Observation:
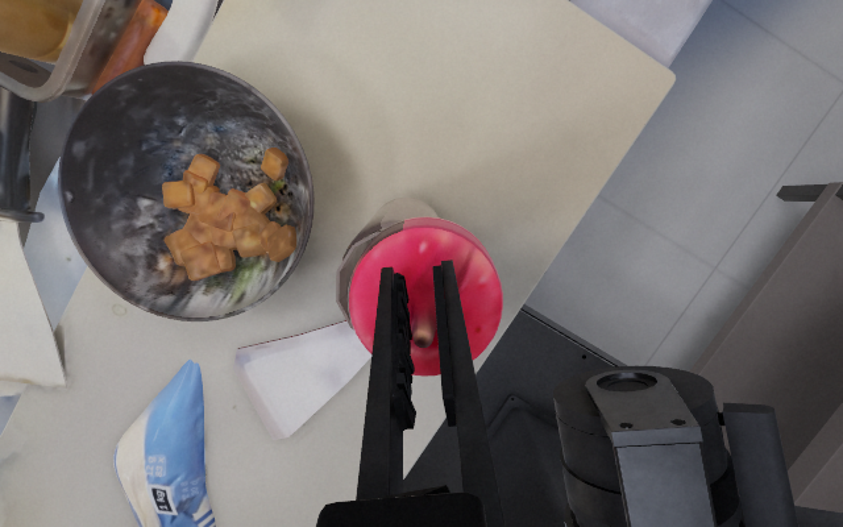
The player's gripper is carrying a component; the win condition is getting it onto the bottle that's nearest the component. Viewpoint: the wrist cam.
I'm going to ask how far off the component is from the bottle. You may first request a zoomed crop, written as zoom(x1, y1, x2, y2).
zoom(270, 60, 620, 410)
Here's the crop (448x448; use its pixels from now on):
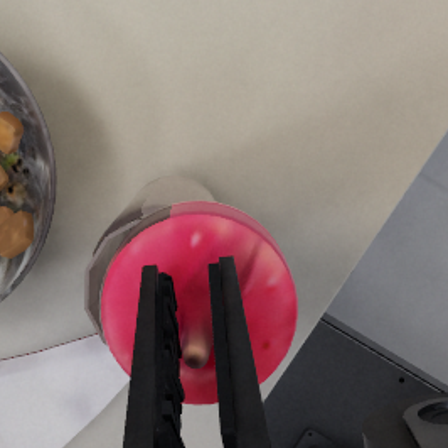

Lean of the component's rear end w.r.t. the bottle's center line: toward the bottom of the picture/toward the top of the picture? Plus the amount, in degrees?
0 degrees

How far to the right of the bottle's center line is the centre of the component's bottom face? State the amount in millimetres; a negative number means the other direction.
14.2

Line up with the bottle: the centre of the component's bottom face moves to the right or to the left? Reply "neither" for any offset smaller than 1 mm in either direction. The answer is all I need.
left

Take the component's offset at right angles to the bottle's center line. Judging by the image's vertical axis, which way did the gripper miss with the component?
Up

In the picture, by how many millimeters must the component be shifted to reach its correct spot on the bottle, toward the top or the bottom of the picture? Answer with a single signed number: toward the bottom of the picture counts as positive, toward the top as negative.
+3.1 mm

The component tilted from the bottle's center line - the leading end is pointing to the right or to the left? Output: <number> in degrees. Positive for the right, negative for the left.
1

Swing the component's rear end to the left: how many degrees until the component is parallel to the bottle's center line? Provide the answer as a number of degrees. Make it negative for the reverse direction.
-1

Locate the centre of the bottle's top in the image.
[159, 293]

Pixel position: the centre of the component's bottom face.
[198, 293]

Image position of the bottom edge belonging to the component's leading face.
[198, 382]

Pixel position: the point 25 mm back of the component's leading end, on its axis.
[195, 312]

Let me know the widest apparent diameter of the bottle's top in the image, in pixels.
152

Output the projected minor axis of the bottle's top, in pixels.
147

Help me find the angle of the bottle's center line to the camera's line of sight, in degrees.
13

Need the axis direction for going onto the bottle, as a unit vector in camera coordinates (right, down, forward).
[0.02, -0.15, 0.99]

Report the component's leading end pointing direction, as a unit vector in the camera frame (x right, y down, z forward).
[0.04, -0.16, 0.99]

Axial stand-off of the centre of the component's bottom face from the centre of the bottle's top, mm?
Can't tell exactly from nearly end-on: roughly 4 to 24 mm. A look from the side would help.

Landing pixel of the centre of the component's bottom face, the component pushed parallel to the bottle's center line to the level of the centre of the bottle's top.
[199, 285]

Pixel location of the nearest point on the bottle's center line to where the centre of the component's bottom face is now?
[155, 302]

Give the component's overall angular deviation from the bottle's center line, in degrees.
2
